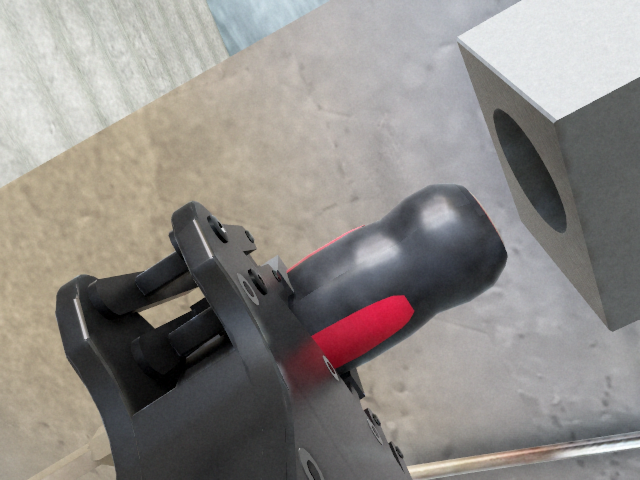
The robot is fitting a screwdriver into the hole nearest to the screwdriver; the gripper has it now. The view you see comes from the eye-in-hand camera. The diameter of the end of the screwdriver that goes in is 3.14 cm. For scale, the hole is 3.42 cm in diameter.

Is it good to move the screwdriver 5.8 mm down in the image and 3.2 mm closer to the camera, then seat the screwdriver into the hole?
No. That move goes the wrong way. Swing the screwdriver's rear end 4° up in the image, pivoting on its leading end. Shift the screwdriver 5.8 mm up in the image and 3.2 mm closer to the camera. Then guide it straight in.
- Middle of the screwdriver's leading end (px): (486, 219)
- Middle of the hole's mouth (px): (528, 171)
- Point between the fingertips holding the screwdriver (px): (291, 329)
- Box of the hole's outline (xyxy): [493, 108, 566, 232]
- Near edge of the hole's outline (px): (543, 162)
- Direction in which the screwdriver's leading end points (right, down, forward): [0.84, -0.52, -0.12]
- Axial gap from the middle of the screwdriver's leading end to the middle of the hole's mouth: 13.7 mm
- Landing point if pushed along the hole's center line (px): (537, 193)
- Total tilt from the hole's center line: 4°
